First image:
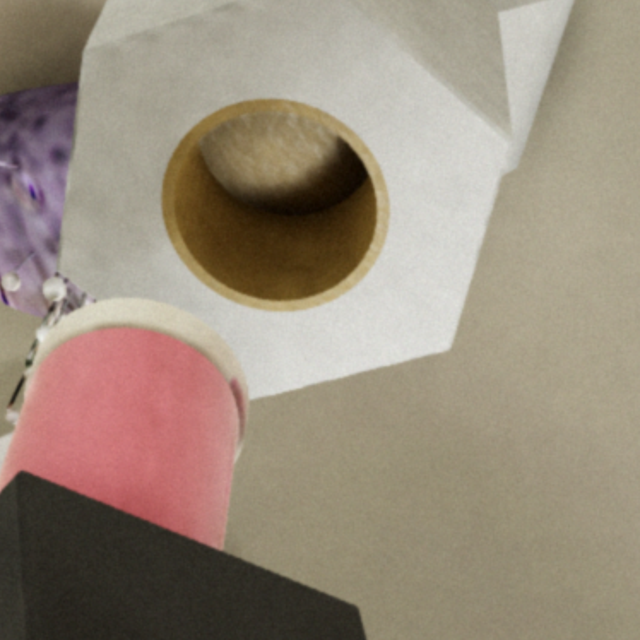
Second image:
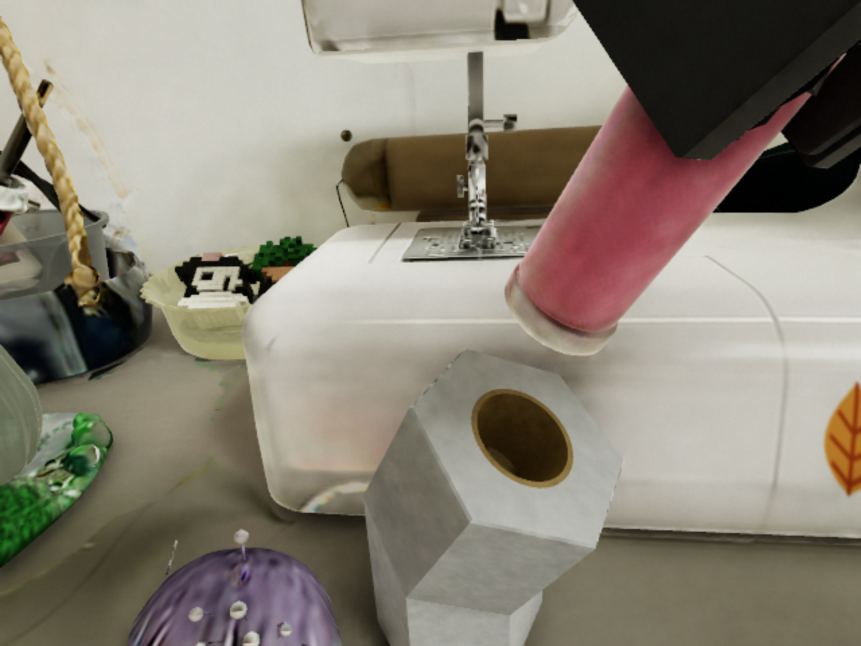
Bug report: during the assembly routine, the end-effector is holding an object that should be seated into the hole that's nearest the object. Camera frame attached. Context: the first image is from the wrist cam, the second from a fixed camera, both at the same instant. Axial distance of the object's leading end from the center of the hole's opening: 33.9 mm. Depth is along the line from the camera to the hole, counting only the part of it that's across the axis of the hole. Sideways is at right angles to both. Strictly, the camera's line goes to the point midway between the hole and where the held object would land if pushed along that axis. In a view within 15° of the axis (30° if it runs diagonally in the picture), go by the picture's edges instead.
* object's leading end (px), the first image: (140, 391)
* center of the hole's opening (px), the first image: (275, 209)
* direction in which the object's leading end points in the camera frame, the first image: [0.07, -0.59, 0.80]
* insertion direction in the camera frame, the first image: [0.08, -0.56, 0.82]
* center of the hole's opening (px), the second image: (522, 434)
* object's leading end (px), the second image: (554, 312)
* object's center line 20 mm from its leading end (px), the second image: (618, 224)
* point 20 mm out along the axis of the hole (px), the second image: (567, 378)
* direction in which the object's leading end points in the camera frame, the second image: [-0.34, 0.67, 0.66]
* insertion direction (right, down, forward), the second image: [-0.34, 0.70, 0.63]
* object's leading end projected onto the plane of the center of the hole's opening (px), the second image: (480, 420)
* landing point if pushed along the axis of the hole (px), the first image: (184, 227)

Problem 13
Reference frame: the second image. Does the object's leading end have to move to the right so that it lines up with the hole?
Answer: yes

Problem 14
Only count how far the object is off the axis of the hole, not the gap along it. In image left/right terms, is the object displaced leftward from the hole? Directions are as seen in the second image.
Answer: Yes

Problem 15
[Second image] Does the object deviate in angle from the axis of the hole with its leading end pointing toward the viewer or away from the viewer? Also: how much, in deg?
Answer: 2° away

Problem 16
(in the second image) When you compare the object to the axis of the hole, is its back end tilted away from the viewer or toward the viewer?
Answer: toward

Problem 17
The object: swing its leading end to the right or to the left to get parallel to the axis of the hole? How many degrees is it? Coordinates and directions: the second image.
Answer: 1° right

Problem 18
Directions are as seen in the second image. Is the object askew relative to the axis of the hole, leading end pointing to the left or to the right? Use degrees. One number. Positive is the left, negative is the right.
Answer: 1

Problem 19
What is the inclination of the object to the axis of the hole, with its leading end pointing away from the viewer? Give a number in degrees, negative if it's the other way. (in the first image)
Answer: -2

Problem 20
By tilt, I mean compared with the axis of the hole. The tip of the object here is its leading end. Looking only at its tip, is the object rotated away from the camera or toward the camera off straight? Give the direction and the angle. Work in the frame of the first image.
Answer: Toward the camera, 2°
